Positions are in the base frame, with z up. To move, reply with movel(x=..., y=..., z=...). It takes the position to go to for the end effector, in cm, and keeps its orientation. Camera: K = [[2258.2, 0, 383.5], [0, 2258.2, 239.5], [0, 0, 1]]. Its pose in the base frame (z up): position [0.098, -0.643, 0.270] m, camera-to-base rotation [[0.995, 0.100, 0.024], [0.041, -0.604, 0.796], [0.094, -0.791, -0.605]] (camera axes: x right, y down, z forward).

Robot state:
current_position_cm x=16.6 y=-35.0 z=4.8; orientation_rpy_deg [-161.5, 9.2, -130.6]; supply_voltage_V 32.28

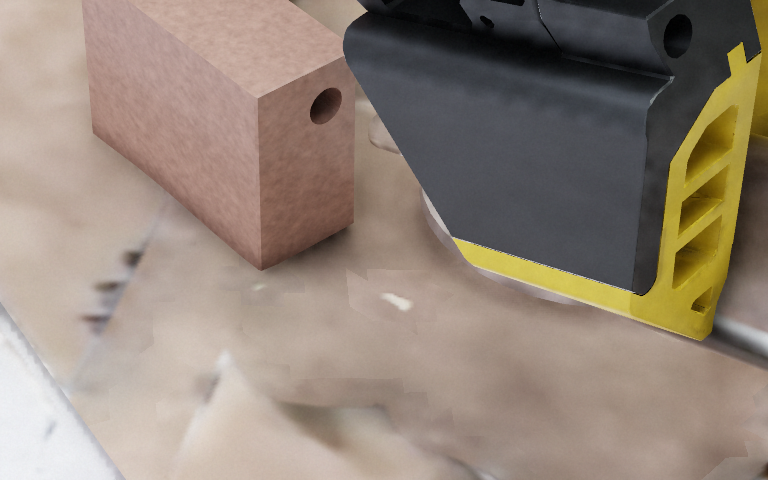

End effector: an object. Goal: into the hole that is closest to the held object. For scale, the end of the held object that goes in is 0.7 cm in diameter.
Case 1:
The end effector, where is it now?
x=16.6 y=-35.0 z=4.8
